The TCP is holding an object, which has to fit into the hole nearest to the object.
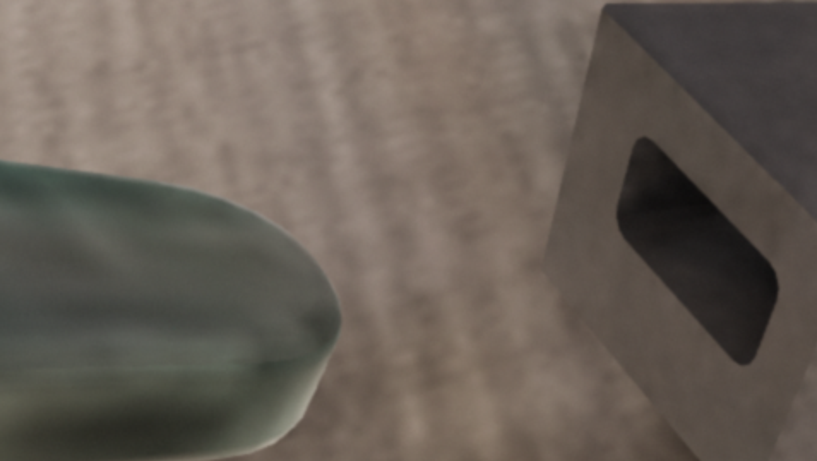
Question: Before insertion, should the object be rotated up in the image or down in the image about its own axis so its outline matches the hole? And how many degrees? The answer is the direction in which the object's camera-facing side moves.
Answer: 0°
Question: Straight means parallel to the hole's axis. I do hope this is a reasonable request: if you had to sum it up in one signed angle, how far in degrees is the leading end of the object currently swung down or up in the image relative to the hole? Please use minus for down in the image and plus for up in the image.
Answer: -11°
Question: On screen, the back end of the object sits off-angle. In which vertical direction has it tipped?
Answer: Up
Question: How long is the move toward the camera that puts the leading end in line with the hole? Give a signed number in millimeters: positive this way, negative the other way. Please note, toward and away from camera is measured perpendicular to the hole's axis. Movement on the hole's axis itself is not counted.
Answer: 0.1
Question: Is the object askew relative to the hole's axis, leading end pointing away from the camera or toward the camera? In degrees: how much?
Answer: away, 11°
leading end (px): (310, 318)
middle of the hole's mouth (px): (692, 249)
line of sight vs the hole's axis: 54°
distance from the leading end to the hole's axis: 0.1 mm
